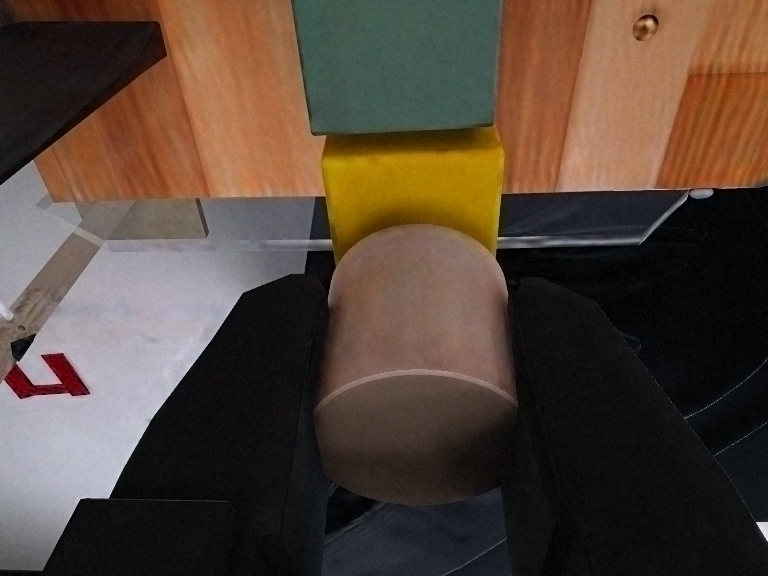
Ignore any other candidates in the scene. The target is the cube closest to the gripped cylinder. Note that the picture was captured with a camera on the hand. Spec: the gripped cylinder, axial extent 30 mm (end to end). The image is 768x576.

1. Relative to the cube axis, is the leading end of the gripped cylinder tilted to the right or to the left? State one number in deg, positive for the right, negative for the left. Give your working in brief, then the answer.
Leading end at (417, 294)
30 mm back along its center line: (418, 448)
If it were straight, that would be at (423, 448)
The difference has a component of 5.1 px to the left
At about 7.93 px/mm, that's 5.1 / 7.93 = 0.6 mm
Its tail end leans asin(0.6 / 30) = 1° that way, so its leading end points to the right
=> 1
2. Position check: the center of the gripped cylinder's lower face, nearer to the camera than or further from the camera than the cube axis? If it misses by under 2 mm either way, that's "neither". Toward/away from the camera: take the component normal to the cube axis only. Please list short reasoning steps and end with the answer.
Leading end at (417, 294), cube at (413, 230)
Gap along the axis ≈ 9.5 mm
Pushed straight on, it lands at (416, 260)
Its miss has a component of 30.3 px further from the camera
Scale that way ≈ 4.61 px/mm
Offset = 30.3 / 4.61 = 6.6 mm
=> Further
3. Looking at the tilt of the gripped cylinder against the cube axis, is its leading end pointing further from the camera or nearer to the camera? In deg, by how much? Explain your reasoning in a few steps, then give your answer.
If it were straight, the gripped cylinder would be seen about 40° from end-on
It's seen about 41° from end-on
Its tail end leans 41 - 40 = 1° further from the camera, so its leading end points nearer to the camera
=> Nearer, 1°
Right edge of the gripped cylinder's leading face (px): (505, 292)
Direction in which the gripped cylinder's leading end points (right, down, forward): [0.04, -0.64, 0.77]
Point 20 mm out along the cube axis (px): (416, 306)
